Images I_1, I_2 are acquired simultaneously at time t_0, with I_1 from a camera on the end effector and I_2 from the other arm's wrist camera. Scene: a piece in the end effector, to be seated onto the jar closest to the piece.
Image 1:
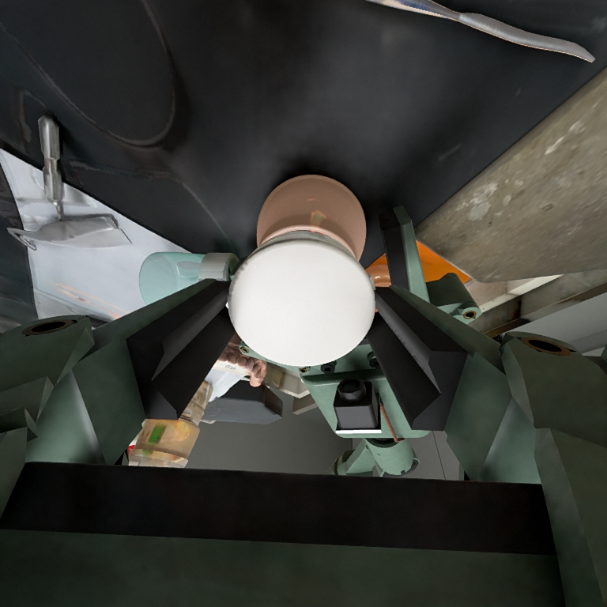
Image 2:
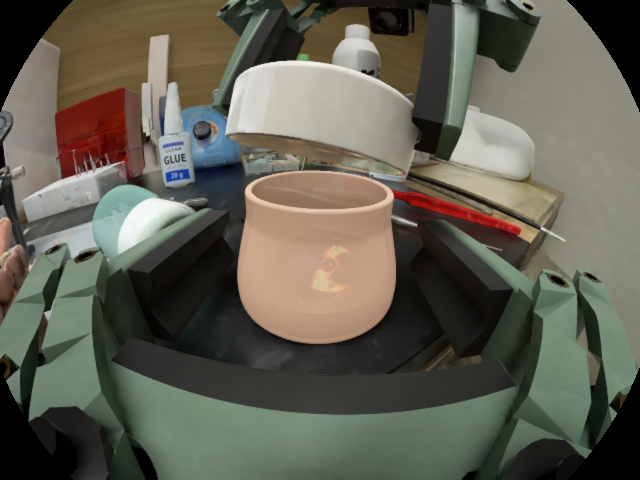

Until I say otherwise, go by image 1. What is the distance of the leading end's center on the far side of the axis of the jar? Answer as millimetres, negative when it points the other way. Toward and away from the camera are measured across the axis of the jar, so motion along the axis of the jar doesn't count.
3

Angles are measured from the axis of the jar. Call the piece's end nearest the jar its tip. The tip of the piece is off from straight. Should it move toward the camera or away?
toward

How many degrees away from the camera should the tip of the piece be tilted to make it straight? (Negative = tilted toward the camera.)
-16°

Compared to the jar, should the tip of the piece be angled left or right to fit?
Right.

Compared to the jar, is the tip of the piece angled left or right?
Left.
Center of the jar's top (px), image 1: (305, 273)
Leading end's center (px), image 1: (302, 293)
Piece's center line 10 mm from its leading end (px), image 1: (301, 304)
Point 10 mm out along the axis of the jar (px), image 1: (303, 287)
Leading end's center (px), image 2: (315, 154)
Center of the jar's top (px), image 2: (319, 185)
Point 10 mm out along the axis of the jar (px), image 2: (320, 155)
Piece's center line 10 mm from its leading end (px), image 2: (322, 124)
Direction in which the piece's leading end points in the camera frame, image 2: [-0.21, 0.94, 0.26]
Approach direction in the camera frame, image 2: [-0.03, 0.88, 0.47]
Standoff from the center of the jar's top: 11 mm
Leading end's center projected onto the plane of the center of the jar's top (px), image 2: (314, 186)
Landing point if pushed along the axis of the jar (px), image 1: (304, 278)
